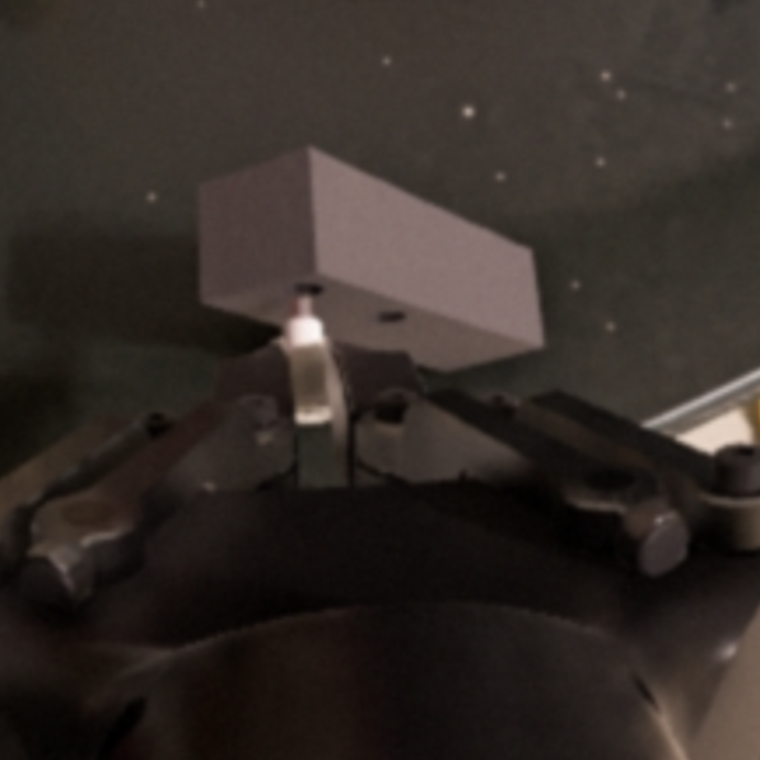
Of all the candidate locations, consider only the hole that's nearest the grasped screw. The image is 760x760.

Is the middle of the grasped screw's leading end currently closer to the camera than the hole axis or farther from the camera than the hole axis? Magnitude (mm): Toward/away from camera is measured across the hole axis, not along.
Unclear from this view: probably between 5 mm closer and 5 mm farther. I'd look again from closer, or from another side.
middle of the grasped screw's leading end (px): (300,299)
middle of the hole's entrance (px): (302,291)
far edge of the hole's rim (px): (302,297)
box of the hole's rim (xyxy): [279, 284, 324, 297]
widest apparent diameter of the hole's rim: 45 px
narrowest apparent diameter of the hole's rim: 13 px
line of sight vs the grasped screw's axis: 66.2°
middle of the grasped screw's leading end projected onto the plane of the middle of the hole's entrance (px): (300,291)
